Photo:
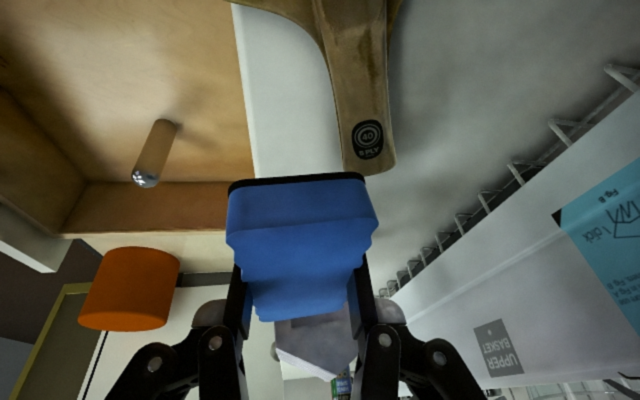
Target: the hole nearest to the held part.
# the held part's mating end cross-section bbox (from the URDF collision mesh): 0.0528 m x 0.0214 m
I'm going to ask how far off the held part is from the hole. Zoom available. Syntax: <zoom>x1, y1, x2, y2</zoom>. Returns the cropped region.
<zoom>130, 140, 370, 380</zoom>
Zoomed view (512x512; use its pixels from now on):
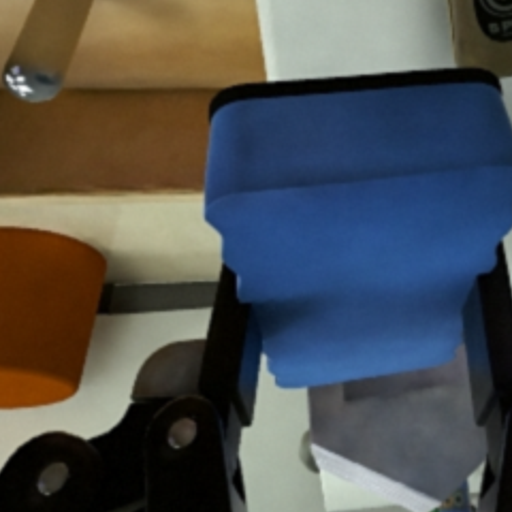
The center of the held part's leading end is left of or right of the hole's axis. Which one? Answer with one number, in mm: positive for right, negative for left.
-18.8
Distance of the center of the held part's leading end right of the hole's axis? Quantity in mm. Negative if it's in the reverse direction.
-18.8
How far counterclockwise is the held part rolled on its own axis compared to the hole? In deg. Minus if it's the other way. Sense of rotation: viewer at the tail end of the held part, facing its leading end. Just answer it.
0
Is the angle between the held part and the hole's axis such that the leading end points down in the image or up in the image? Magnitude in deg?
2 deg down
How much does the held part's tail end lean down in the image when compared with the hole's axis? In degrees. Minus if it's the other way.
-2
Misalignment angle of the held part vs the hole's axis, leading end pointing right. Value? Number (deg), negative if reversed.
1
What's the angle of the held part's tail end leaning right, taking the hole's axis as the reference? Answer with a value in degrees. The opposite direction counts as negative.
-1
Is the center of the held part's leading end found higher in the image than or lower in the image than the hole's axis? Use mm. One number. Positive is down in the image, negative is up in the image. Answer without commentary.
4.3
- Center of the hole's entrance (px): (416, 356)
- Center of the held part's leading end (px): (364, 341)
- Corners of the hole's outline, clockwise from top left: (338, 335), (481, 315), (496, 377), (344, 402)
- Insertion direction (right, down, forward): [-0.08, 0.60, 0.80]
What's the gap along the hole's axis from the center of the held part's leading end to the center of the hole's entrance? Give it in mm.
Unclear at this size: probably 14 to 37 mm. A closer look would settle it.
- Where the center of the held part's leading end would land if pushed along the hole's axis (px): (362, 367)
